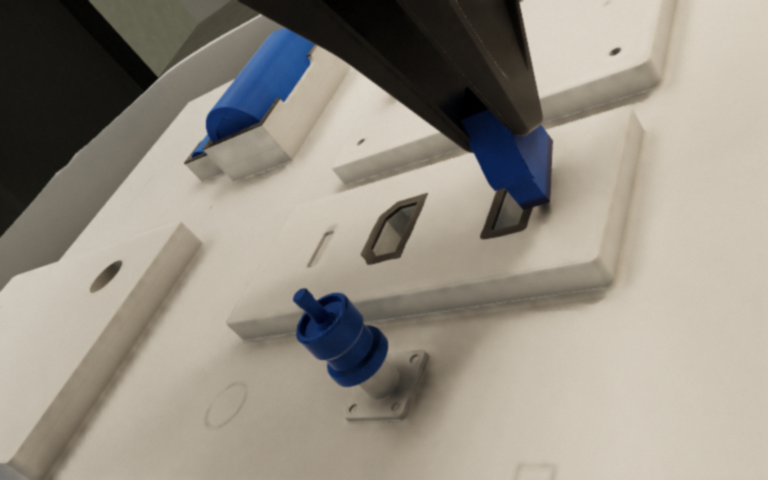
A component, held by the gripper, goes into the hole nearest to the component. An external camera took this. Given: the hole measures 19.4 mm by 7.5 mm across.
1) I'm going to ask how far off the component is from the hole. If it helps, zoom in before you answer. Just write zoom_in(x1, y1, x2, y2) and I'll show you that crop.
zoom_in(410, 40, 640, 270)
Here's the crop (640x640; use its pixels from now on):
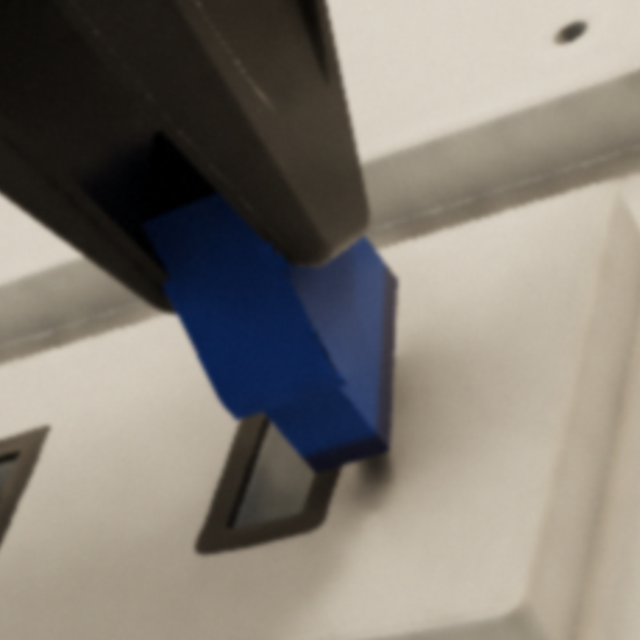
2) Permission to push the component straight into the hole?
No. Tilt the component's top 4 degrees right and 9 degrees to the far side, pivoting on its leading end. Turn it 6 degrees clockwise, as seen from its top. Move the component 7.4 mm left and 4.3 mm to the far side. Then push it straight in.
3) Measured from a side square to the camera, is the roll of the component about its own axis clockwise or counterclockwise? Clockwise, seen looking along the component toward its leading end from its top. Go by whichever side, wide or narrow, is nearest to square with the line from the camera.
Clockwise
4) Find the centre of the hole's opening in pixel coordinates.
(290, 440)
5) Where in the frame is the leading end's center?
(357, 374)
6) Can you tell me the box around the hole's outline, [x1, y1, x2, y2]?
[223, 353, 354, 530]
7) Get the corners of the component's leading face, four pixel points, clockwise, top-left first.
(326, 303), (398, 279), (390, 451), (314, 474)
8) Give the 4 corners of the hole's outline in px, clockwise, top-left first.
(278, 373), (354, 353), (302, 513), (223, 530)
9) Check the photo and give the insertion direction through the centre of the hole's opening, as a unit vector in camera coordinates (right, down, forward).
[0.56, 0.67, 0.48]
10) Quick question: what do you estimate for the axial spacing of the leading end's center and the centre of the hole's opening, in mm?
4.5 mm
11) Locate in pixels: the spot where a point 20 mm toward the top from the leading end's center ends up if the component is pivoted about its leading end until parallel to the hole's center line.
(235, 186)
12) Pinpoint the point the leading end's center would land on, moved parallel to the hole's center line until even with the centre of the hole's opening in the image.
(382, 413)
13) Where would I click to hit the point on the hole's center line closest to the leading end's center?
(264, 402)
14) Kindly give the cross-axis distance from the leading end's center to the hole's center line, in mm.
8.6 mm
